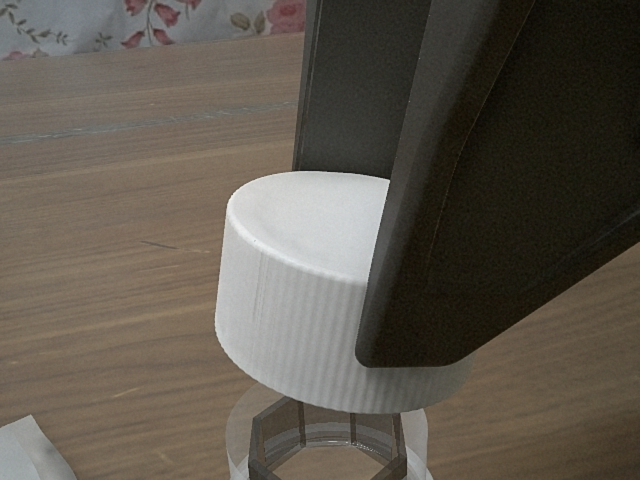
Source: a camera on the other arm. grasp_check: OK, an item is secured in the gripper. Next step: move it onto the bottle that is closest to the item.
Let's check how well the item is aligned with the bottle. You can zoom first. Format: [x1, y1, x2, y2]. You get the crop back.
[150, 120, 510, 480]
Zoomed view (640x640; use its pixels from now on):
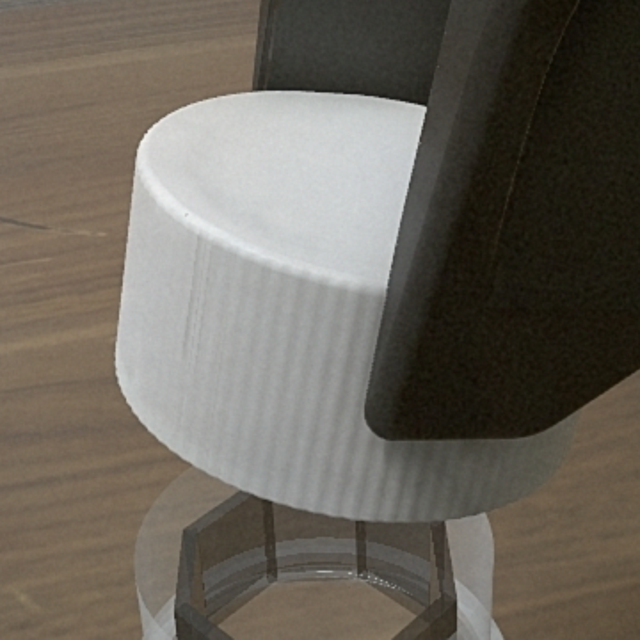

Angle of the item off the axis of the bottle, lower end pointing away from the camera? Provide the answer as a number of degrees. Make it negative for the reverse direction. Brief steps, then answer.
If it were straight, the item would be seen about 55° from end-on
It's seen about 59° from end-on
Its rear end leans 59 - 55 = 4° away from the camera, so its lower end points toward the camera
Final answer: -4

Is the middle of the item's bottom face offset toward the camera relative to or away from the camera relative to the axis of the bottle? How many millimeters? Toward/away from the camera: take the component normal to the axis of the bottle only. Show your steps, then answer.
Lower end at (345, 376), bottle at (314, 562)
Gap along the axis ≈ 21.2 mm
Pushed straight on, it lands at (351, 573)
Its miss has a component of 12.7 px toward the camera
Scale that way ≈ 8.05 px/mm
Offset = 12.7 / 8.05 = 1.6 mm
Final answer: Toward, 1.6 mm

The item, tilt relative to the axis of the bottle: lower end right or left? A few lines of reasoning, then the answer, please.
Lower end at (345, 376)
10 mm back along its center line: (366, 266)
If it were straight, that would be at (342, 269)
The difference has a component of 24.2 px right
At about 12.96 px/mm, that's 24.2 / 12.96 = 1.9 mm
Its rear end leans asin(1.9 / 10) = 11° that way, so its lower end points left
Final answer: Left
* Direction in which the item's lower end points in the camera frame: [-0.15, 0.90, 0.41]
